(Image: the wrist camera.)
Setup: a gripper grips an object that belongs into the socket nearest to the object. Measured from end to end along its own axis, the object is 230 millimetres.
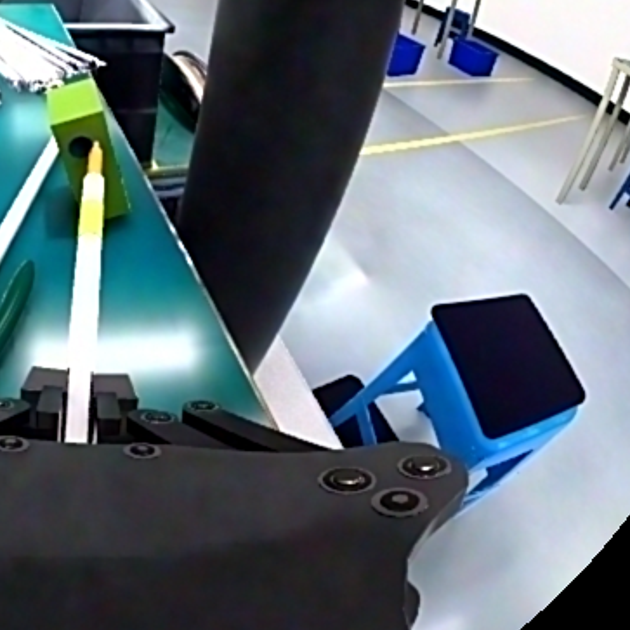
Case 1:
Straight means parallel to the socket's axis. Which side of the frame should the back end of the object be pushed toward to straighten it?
Right
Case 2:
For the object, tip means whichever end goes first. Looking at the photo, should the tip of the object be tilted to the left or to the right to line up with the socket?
To the left.
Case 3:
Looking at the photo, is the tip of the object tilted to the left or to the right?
To the right.
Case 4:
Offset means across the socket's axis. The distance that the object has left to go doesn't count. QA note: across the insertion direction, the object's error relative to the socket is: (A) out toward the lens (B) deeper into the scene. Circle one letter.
A
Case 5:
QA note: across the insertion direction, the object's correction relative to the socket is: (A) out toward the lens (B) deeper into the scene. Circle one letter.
B
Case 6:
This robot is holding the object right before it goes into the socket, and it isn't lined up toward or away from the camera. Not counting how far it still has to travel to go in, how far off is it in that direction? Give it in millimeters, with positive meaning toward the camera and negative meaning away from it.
+2 mm
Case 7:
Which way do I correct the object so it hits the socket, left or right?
left
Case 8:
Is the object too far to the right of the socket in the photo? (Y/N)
Y
